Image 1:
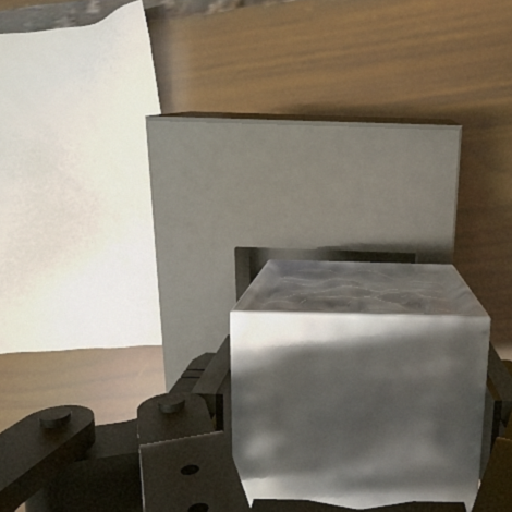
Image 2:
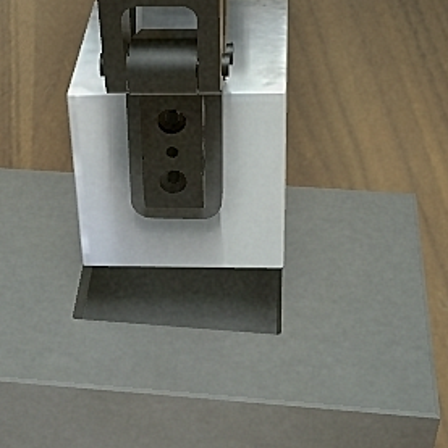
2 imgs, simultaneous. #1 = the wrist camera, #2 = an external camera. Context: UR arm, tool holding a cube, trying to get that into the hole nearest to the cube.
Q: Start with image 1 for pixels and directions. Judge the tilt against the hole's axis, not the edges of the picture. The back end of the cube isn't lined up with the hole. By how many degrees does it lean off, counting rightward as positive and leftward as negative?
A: +2°
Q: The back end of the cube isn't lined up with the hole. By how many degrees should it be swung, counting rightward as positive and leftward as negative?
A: -2°
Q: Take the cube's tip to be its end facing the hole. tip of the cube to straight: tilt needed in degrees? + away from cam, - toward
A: -5°
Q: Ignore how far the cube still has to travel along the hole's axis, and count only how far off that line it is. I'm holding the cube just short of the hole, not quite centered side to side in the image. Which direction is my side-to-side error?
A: Rightward.
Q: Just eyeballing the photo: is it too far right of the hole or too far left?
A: It's too far right.
